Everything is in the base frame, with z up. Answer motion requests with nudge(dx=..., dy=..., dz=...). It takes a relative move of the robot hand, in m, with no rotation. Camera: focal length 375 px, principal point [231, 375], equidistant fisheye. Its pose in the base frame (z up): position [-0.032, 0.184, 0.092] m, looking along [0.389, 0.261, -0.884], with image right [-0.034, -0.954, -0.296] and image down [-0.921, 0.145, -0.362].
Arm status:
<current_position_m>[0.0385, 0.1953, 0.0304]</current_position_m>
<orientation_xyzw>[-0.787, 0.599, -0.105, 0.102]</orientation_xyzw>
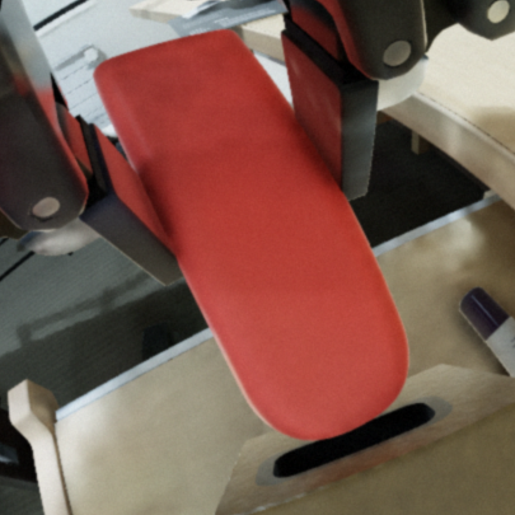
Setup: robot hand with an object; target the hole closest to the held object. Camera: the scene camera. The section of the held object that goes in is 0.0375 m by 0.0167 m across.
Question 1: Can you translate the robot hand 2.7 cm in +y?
nudge(dx=0.0000, dy=0.0270, dz=0.0000)
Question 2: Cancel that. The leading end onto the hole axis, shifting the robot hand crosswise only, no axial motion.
nudge(dx=0.0016, dy=0.0007, dz=-0.0032)
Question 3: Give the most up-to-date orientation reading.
[-0.787, 0.599, -0.105, 0.102]
